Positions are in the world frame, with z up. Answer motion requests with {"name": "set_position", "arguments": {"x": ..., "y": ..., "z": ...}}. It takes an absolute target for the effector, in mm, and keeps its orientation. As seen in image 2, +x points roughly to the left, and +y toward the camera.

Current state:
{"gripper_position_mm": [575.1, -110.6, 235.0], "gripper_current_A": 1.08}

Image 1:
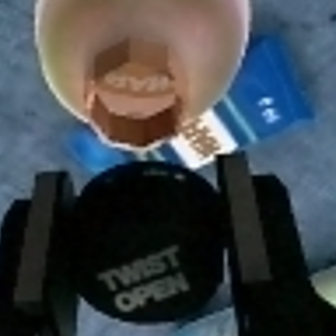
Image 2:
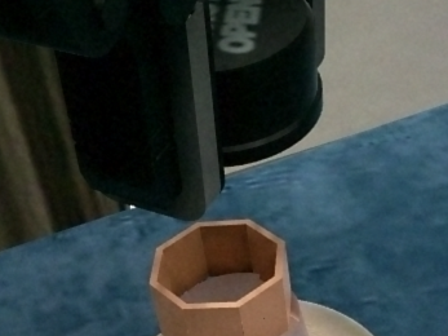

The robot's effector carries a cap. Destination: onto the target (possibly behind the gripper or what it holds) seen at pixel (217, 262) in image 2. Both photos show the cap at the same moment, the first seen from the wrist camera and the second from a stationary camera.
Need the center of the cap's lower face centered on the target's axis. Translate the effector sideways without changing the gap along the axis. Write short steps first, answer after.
Now at [575.1, -110.6, 235.0]
Move by [6.2, -0.9, 0.0]
x: 575.1 + 6.2 = 581.3
y: -110.6 - 0.9 = -111.5
z: 235.0 + 0.0 = 235.0
Final answer: {"name": "set_position", "arguments": {"x": 581.3, "y": -111.5, "z": 235.0}}
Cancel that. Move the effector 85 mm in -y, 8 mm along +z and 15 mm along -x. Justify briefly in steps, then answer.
Now at [575.1, -110.6, 235.0]
Move by [-15.0, -85.0, 8.0]
x: 575.1 - 15.0 = 560.1
y: -110.6 - 85.0 = -195.6
z: 235.0 + 8.0 = 243.0
Final answer: {"name": "set_position", "arguments": {"x": 560.1, "y": -195.6, "z": 243.0}}
